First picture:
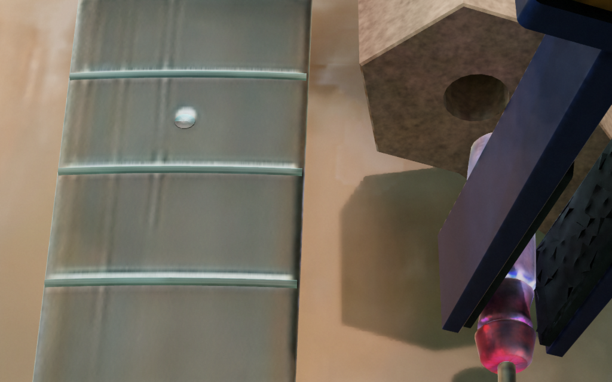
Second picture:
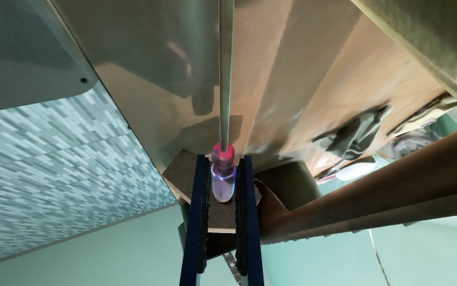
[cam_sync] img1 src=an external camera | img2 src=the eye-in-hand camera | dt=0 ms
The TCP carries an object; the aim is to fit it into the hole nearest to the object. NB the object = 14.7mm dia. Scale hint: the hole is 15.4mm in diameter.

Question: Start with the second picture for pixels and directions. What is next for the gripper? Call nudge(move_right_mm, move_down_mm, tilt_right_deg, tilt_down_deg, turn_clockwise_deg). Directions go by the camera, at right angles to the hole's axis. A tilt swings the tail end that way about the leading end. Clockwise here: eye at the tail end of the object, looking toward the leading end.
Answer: nudge(2.4, -4.4, 1, 8, 0)
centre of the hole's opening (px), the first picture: (476,98)
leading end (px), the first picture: (498,144)
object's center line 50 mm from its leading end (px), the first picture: (505,336)
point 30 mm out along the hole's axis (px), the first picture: (483,191)
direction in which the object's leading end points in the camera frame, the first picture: [0.03, -0.82, 0.57]
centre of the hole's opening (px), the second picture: (225,194)
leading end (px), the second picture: (223,194)
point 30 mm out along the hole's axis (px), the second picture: (227,183)
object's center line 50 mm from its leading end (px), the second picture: (223,157)
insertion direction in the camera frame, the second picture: [-0.05, 0.47, 0.88]
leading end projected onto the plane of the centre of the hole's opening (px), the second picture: (222,200)
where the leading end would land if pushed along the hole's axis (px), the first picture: (492,87)
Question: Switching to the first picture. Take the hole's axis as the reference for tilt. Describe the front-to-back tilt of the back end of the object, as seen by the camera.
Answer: Leaning away from the camera
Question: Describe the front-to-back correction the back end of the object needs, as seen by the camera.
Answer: Leaning toward the camera
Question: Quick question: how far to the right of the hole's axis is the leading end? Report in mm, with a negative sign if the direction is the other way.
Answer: 4
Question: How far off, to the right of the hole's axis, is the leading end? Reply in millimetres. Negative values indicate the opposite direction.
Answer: 4
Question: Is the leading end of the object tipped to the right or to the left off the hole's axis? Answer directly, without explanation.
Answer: right
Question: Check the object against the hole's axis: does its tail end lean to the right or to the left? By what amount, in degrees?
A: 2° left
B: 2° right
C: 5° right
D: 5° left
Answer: A
